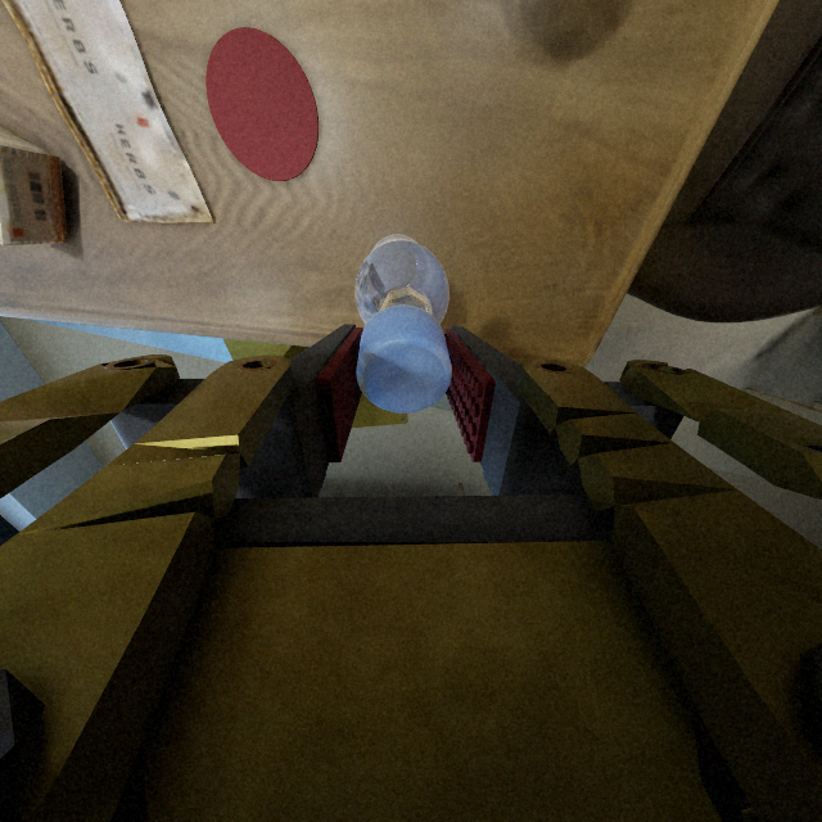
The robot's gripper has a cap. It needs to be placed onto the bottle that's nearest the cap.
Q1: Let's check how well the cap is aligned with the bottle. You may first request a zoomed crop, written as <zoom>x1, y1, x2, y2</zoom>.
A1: <zoom>340, 280, 480, 420</zoom>
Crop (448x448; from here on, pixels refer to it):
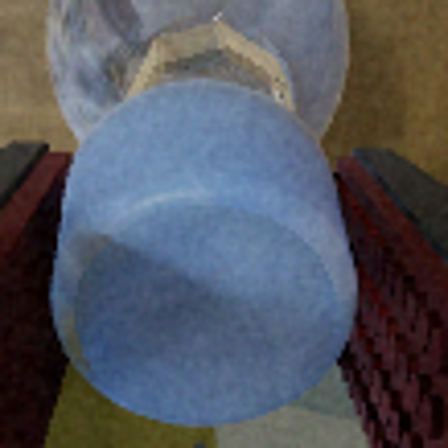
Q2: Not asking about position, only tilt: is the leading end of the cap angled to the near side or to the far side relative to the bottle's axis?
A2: Near side
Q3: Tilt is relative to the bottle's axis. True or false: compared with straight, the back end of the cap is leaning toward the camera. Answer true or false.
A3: false
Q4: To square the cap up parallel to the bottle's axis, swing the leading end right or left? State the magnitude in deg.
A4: 1 deg left
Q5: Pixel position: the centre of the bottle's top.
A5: x=213, y=143
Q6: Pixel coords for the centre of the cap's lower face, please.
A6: x=200, y=209
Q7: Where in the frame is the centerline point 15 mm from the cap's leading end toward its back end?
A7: x=204, y=280
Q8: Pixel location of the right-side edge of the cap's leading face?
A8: x=334, y=196
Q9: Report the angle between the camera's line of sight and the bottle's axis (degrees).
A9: 17
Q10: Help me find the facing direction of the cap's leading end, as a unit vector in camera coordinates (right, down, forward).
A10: [-0.04, -0.68, 0.73]
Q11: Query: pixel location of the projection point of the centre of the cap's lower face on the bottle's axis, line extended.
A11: x=222, y=210
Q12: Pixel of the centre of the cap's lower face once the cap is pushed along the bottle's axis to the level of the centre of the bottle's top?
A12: x=195, y=143
